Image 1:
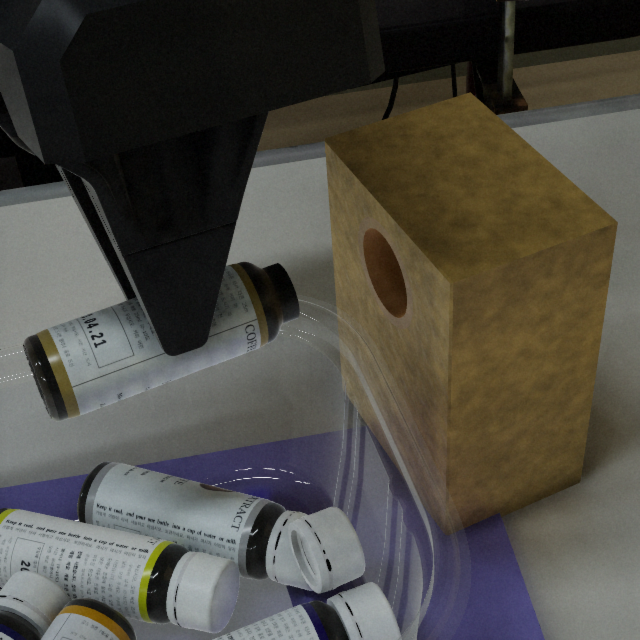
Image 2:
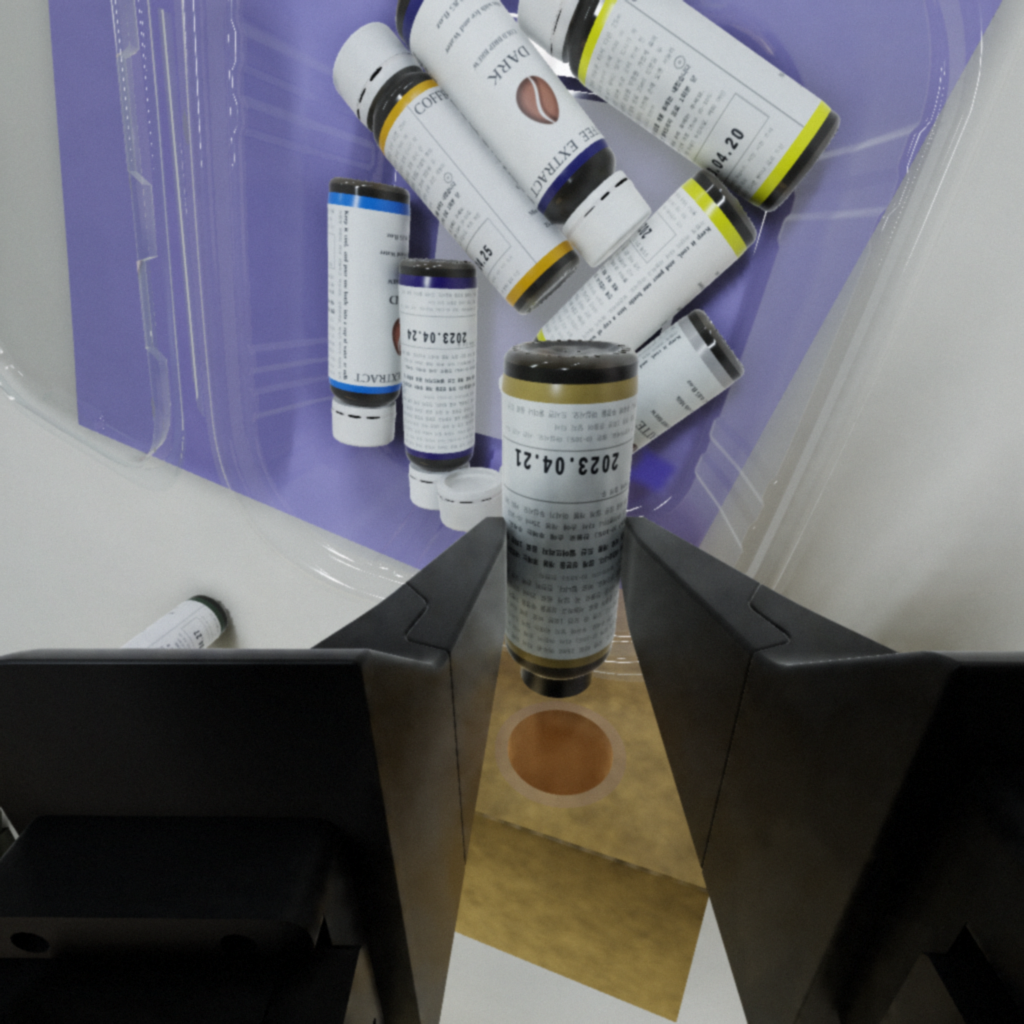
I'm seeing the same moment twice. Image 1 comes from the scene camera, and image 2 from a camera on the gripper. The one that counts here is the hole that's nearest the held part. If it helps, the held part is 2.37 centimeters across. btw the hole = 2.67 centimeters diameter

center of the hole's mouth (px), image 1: (384, 273)
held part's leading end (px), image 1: (287, 290)
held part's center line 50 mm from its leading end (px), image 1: (111, 354)
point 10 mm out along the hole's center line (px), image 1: (352, 284)
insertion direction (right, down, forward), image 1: [0.90, -0.33, 0.27]
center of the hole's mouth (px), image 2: (559, 748)
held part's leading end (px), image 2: (556, 672)
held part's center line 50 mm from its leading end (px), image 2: (566, 458)
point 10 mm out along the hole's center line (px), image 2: (561, 719)
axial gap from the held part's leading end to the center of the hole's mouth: 29.8 mm
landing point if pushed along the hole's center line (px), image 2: (551, 768)
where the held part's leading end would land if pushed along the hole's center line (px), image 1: (384, 256)
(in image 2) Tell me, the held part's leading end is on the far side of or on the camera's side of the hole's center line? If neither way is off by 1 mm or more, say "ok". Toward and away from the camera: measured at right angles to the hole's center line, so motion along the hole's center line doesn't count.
camera's side
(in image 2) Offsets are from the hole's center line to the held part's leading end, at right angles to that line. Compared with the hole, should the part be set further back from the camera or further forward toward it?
Further back
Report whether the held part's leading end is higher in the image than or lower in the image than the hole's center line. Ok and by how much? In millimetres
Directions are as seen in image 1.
higher, 4.5 mm
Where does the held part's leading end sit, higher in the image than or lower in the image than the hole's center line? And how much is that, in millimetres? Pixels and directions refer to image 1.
higher, 4.5 mm
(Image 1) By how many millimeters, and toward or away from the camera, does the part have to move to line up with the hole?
4.8 mm away from the camera.
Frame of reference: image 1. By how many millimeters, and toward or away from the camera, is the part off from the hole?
4.8 mm toward the camera.
